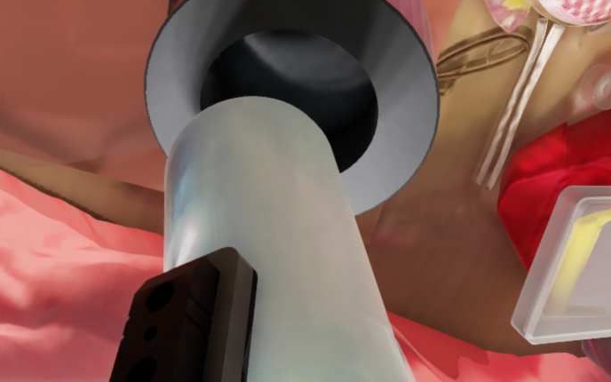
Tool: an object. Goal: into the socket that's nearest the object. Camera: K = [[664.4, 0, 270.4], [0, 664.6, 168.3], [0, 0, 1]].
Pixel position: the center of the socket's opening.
[287, 112]
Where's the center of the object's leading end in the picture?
[249, 166]
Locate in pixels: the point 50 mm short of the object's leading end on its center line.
[265, 268]
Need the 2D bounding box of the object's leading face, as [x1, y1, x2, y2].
[168, 94, 328, 230]
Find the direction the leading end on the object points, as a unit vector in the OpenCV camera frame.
[-0.11, -0.53, 0.84]
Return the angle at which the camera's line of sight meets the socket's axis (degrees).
31°
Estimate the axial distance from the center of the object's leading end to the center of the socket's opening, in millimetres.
12.7 mm
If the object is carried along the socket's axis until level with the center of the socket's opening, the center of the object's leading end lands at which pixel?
[255, 145]
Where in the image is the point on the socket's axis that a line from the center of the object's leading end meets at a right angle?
[282, 133]
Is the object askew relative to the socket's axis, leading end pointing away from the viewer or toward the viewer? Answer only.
Away
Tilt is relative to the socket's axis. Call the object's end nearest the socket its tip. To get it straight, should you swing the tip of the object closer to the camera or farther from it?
closer
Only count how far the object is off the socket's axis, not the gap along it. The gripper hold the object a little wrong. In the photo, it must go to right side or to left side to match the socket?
Right side
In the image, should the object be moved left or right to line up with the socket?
Right
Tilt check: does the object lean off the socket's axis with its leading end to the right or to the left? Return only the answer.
Left
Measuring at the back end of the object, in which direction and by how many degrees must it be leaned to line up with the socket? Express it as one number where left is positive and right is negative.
+13°
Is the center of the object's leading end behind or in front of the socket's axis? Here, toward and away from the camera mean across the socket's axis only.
Behind
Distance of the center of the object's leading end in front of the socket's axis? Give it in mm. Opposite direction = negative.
-15.6
